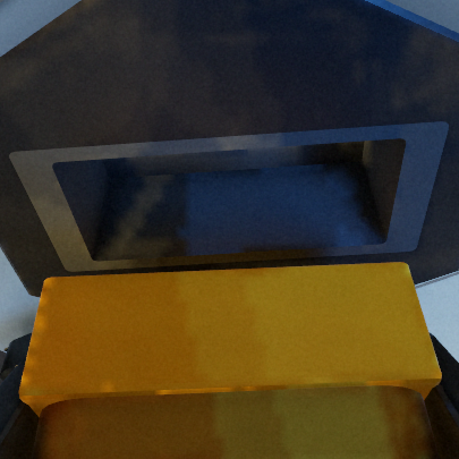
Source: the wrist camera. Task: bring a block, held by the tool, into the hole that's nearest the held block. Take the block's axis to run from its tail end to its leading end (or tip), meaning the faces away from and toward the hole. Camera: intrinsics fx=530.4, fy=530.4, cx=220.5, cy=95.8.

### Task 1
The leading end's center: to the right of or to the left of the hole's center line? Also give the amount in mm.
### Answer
1 mm left
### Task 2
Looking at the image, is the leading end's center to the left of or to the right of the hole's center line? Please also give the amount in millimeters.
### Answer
1 mm left
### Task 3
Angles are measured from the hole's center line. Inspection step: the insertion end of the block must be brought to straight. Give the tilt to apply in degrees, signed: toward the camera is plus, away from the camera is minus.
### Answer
-3°
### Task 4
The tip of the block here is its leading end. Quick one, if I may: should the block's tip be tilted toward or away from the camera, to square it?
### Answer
Away
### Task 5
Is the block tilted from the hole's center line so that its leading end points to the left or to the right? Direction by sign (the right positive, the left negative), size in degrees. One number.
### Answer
-1
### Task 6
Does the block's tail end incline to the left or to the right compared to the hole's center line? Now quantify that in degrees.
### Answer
1 deg right
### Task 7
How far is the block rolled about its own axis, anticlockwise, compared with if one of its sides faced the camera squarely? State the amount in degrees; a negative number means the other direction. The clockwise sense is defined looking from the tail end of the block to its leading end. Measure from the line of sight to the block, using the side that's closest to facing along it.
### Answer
1
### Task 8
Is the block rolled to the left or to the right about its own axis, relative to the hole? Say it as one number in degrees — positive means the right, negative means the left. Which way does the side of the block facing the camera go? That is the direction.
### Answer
3
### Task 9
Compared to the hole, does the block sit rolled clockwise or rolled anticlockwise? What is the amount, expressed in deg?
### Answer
3 deg clockwise
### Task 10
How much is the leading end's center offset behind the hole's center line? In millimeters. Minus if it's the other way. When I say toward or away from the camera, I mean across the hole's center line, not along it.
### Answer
12
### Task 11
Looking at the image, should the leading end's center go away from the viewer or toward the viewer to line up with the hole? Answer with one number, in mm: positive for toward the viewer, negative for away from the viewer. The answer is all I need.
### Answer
12
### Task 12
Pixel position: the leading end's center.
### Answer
(228, 309)
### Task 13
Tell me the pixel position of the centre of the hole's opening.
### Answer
(232, 206)
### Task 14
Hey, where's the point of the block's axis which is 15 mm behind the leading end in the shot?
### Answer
(231, 395)
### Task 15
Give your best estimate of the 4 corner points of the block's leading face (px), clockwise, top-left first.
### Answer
(42, 276), (409, 260), (378, 335), (82, 348)
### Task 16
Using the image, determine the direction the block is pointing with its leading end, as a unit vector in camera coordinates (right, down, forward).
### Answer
[-0.03, -0.69, 0.73]
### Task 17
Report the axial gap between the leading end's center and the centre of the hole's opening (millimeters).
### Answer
15
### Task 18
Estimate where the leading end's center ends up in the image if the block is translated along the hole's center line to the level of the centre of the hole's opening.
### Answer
(226, 243)
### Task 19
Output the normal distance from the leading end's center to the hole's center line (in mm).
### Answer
12
